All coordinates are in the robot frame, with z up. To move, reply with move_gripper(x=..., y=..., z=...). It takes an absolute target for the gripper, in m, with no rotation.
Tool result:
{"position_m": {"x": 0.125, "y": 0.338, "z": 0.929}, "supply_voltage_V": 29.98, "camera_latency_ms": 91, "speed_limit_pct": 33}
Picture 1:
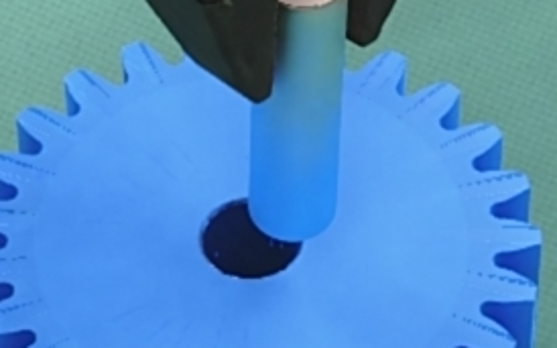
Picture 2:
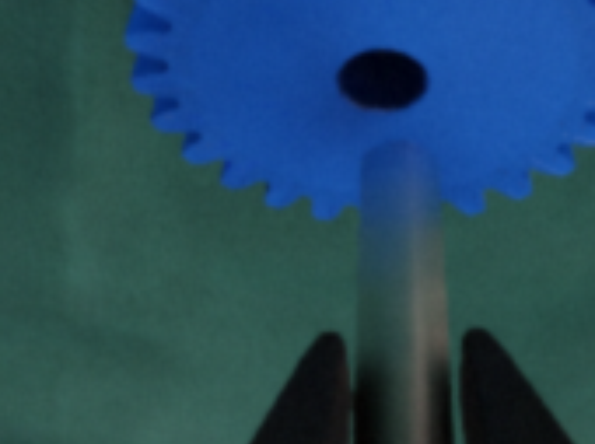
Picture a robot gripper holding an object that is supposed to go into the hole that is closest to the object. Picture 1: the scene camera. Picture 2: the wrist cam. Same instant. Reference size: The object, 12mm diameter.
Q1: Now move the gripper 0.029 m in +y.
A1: move_gripper(x=0.125, y=0.367, z=0.929)
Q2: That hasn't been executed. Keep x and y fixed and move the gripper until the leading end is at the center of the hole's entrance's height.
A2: move_gripper(x=0.125, y=0.338, z=0.918)
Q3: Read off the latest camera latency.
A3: 91 ms
